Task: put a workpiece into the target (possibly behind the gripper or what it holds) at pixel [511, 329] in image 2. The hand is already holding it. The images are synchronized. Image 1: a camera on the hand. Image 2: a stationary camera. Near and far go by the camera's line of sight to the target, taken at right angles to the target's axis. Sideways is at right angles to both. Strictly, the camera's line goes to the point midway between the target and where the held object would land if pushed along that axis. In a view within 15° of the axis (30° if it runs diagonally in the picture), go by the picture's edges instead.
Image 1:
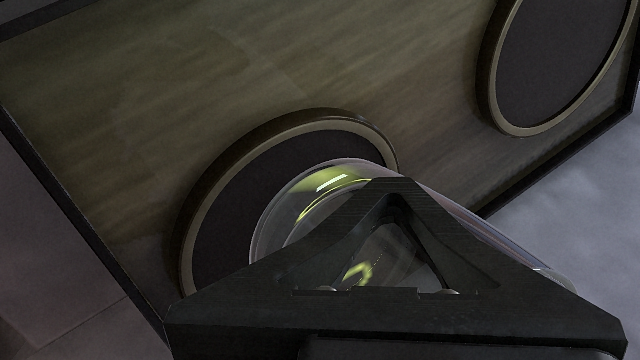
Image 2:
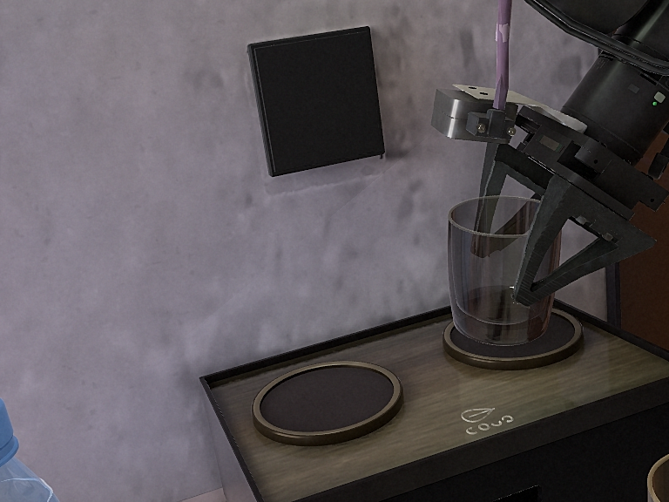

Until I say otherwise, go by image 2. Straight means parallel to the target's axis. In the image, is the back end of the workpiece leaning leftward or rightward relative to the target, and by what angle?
Rightward, 6°
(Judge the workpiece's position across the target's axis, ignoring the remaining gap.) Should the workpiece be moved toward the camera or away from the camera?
away from the camera
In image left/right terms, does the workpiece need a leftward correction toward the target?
No
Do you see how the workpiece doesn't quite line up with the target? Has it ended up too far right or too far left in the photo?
It's ended up too far left.
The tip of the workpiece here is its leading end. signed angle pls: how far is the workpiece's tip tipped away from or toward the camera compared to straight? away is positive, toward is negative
+6°
